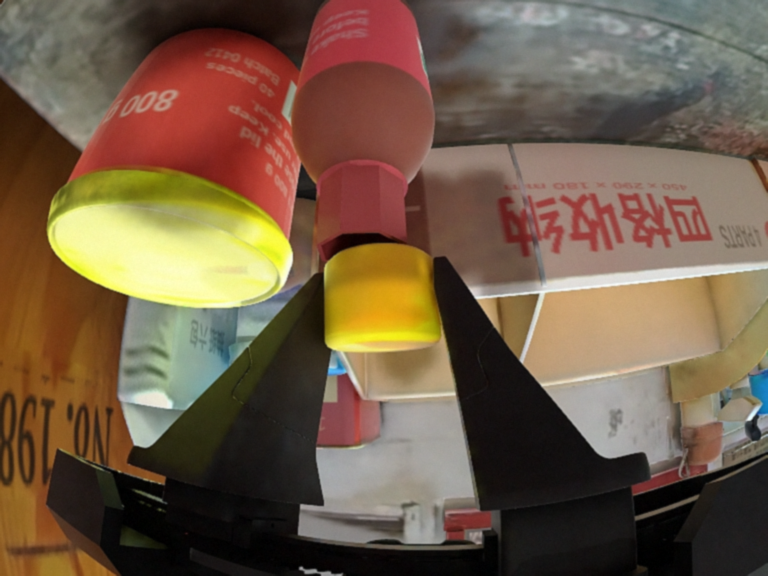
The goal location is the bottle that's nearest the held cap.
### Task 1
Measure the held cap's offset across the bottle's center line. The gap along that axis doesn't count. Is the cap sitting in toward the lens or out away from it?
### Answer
out

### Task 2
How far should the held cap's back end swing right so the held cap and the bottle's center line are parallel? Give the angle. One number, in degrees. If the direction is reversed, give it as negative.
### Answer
-1

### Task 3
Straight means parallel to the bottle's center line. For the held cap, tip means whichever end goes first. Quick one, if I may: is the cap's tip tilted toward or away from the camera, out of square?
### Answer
Toward

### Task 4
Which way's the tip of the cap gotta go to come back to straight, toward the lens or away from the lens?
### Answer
Away
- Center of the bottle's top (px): [362, 251]
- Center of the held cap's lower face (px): [379, 262]
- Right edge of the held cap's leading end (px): [432, 260]
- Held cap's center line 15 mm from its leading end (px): [381, 309]
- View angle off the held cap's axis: 70°
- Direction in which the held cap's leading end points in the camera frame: [-0.05, -0.96, 0.28]
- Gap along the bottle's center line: 2.4 mm
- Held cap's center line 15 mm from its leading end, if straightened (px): [380, 308]
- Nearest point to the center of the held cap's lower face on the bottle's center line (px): [362, 259]
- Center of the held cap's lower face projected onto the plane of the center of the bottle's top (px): [379, 255]
